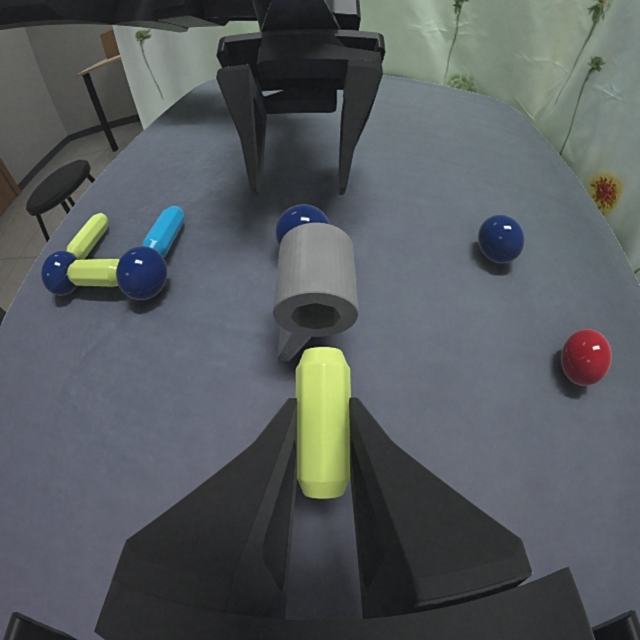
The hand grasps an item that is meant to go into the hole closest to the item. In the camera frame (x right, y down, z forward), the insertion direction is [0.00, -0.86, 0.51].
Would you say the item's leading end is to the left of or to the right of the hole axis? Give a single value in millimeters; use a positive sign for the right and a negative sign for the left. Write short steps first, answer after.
Leading end at [322, 351], hole at [315, 317]
Gap along the axis ≈ 16.7 mm
Pushed straight in, it lands at [322, 312]
Its miss has a component of 7.0 px to the right
Scale that way ≈ 2.55 px/mm
Offset = 7.0 / 2.55 = 2.7 mm
=> 2.7

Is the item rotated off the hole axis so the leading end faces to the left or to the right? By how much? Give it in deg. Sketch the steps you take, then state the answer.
Leading end at [322, 351]
50 mm back along its center line: [323, 490]
If it were straight, that would be at [322, 494]
The difference has a component of 1.4 px to the right
At about 3.05 px/mm, that's 1.4 / 3.05 = 0.5 mm
Its tail end leans asin(0.5 / 50) = 1° that way, so its leading end points to the left
=> 1° left

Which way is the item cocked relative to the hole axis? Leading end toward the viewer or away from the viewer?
toward

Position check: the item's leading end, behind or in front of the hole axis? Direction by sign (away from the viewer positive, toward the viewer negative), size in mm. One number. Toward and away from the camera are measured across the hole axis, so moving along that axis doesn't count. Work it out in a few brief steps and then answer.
Leading end at [322, 351], hole at [315, 317]
Gap along the axis ≈ 16.7 mm
Pushed straight in, it lands at [322, 312]
Its miss has a component of 5.1 px toward the viewer
Scale that way ≈ 1.34 px/mm
Offset = 5.1 / 1.34 = 3.8 mm
=> -3.8

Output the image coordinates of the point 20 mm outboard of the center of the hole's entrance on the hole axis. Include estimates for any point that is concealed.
[315, 363]

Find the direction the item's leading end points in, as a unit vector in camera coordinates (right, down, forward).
[-0.01, -0.95, 0.32]
